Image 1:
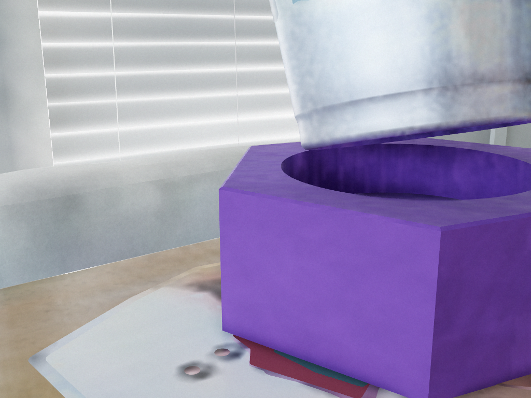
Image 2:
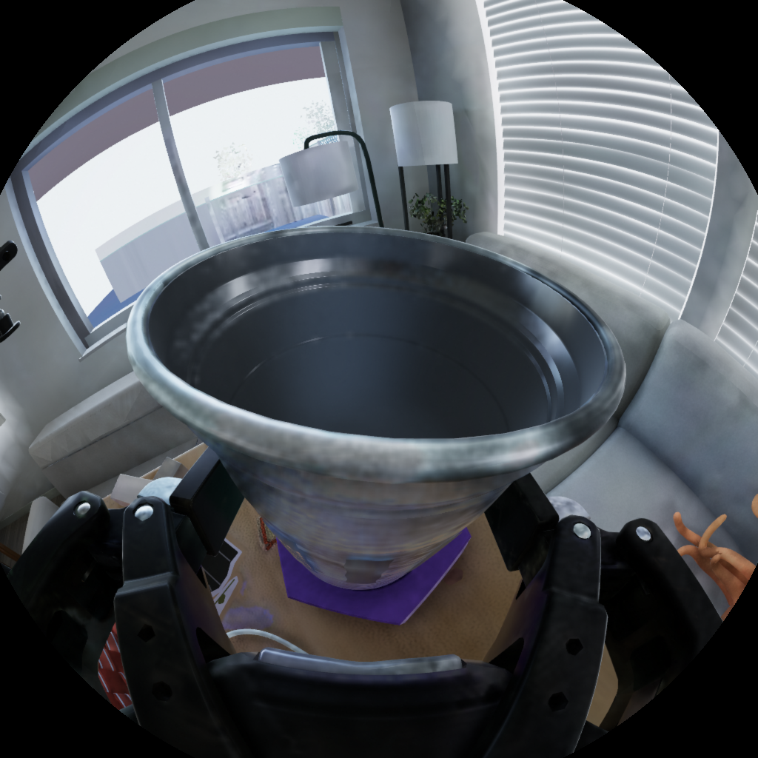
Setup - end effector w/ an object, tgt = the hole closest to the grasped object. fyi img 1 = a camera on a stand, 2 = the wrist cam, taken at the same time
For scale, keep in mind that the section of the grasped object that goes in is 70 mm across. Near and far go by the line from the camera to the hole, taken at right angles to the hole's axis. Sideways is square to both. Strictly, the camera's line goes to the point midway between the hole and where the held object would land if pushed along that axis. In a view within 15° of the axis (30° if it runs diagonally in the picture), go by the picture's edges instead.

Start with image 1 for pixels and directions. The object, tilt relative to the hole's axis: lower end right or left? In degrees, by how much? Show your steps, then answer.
Lower end at (421, 136)
30 mm back along its center line: (409, 28)
If it were straight, that would be at (428, 24)
The difference has a component of 19.0 px left
At about 3.8 px/mm, that's 19.0 / 3.8 = 5.0 mm
Its upper end leans asin(5.0 / 30) = 10° that way, so its lower end points right
Answer: Right, 10 deg
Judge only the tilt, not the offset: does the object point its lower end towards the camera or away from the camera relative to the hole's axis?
Towards
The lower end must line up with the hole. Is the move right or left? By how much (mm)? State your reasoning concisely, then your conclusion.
Lower end at (421, 136), hole at (407, 166)
Gap along the axis ≈ 8.6 mm
Pushed straight in, it lands at (419, 166)
Its miss has a component of 12.0 px right
Scale that way ≈ 3.64 px/mm
Offset = 12.0 / 3.64 = 3.3 mm
Answer: Left, 3.3 mm
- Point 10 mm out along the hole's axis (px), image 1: (409, 131)
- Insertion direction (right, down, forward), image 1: [0.00, 0.96, 0.27]
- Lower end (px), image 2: (357, 525)
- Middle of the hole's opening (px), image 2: (362, 524)
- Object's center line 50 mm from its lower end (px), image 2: (362, 471)
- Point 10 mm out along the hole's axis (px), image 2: (358, 518)
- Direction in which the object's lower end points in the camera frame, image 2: [-0.09, 0.79, 0.61]
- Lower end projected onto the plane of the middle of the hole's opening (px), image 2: (361, 530)
